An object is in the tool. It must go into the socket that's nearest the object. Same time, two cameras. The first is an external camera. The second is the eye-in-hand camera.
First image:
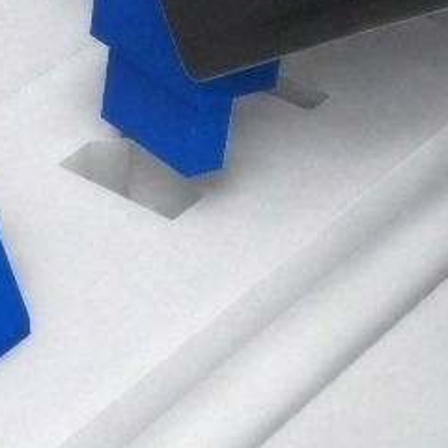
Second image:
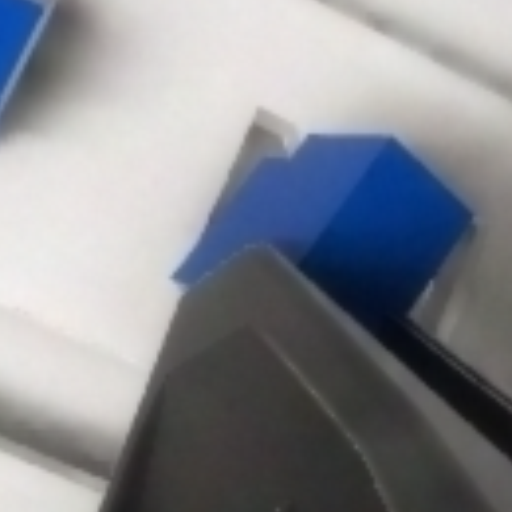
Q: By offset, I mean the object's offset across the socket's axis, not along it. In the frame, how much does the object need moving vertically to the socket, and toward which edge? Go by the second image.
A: 5 mm, toward the top edge

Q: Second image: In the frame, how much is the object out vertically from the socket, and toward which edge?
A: 5 mm, toward the bottom edge

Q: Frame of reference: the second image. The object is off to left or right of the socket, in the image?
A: Left

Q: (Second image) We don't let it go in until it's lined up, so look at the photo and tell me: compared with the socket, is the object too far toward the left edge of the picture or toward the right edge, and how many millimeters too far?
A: Toward the left edge, 5 mm

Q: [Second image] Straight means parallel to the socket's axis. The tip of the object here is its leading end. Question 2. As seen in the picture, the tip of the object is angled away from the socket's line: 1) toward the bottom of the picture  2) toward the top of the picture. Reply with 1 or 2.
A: 2

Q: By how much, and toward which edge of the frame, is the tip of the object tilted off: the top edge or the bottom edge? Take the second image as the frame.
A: 5° toward the top edge

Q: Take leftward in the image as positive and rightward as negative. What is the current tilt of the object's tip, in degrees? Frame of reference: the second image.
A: 9°

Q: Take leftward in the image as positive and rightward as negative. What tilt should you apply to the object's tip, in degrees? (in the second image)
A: -9°

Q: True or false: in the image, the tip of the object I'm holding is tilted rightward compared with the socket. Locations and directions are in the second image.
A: False
